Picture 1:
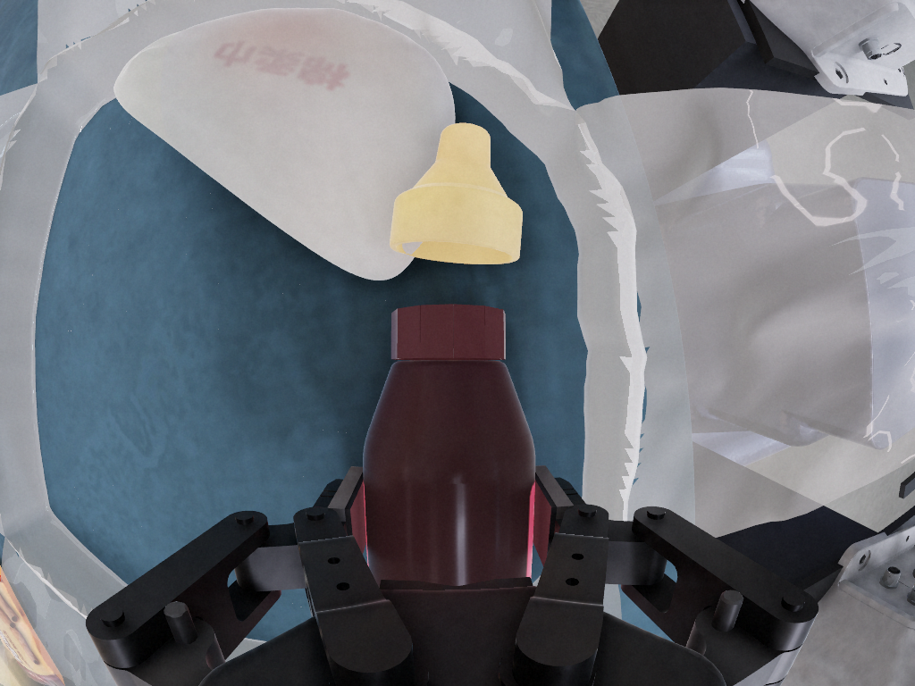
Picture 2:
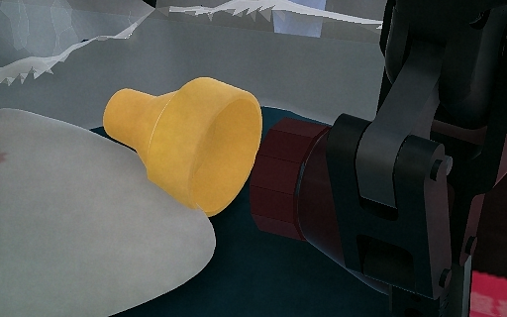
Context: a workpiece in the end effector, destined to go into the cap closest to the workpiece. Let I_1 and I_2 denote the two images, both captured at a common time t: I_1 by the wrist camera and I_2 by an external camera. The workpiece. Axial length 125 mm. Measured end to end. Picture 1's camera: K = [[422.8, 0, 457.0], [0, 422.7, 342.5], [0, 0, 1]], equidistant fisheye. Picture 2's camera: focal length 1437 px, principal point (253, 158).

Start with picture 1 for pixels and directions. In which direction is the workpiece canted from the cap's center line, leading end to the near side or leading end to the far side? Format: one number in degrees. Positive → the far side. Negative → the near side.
6
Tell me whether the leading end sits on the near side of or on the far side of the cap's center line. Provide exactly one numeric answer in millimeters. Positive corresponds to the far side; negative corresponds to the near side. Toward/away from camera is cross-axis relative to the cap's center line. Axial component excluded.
-0.6
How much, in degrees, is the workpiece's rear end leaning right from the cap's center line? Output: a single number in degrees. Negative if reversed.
5
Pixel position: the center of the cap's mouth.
(454, 253)
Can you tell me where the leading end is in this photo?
(448, 312)
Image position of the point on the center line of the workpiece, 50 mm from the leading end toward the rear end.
(449, 465)
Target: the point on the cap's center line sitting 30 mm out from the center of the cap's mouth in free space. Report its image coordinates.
(445, 344)
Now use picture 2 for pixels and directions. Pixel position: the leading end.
(278, 174)
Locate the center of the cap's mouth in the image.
(226, 155)
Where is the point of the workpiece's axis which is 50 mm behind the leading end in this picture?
(424, 208)
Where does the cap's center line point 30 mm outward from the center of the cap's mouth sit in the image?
(306, 187)
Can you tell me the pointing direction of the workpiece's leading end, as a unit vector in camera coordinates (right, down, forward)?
[-0.87, -0.20, 0.46]
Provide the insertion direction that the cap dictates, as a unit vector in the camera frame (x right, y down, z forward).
[-0.84, -0.33, 0.44]
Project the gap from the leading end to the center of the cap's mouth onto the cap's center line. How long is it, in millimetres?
19.7 mm
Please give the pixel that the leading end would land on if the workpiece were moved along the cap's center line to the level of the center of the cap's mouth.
(226, 154)
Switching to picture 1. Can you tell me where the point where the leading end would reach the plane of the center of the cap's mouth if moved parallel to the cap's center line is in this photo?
(454, 253)
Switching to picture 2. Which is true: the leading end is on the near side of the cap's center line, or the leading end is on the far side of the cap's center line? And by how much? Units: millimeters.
near side, 0.5 mm
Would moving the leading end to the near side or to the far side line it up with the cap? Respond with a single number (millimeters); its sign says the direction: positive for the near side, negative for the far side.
-0.5
